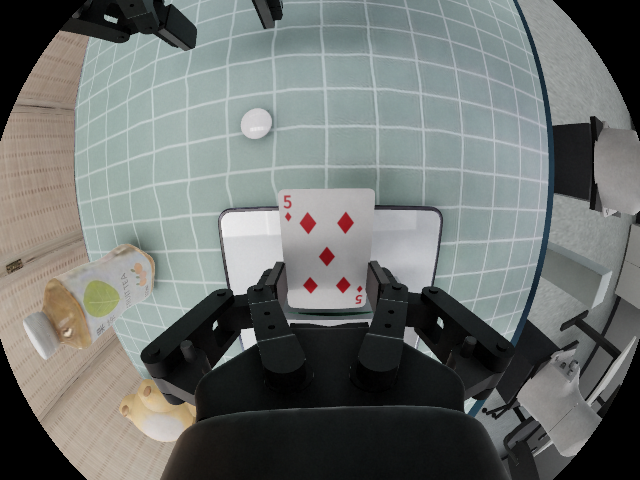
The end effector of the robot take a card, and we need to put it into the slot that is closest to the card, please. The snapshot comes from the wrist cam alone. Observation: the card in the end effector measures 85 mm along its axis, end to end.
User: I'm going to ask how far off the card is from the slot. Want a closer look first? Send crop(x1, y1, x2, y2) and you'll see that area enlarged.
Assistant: crop(240, 170, 450, 380)
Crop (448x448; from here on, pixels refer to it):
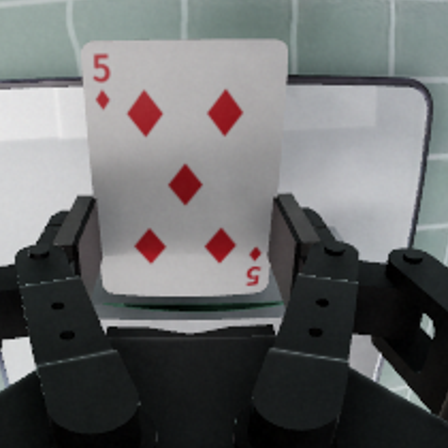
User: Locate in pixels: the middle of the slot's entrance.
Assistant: (204, 307)
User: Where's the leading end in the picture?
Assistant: (185, 294)
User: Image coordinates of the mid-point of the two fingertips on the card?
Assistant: (185, 227)
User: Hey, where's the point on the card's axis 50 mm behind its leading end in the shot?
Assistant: (185, 160)
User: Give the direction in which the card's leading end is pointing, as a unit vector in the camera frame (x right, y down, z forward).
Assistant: [0.01, 0.91, 0.40]
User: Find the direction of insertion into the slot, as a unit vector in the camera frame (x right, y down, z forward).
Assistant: [0.01, 0.96, 0.28]
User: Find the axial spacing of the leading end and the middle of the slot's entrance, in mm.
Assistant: 6.9 mm
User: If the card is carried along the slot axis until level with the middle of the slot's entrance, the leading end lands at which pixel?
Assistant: (185, 311)
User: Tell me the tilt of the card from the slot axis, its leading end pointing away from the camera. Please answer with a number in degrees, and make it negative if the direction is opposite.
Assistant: 8
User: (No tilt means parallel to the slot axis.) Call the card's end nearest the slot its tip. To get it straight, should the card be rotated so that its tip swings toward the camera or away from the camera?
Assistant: Toward the camera
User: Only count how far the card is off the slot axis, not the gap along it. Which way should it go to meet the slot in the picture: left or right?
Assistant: Right
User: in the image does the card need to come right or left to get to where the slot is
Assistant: right
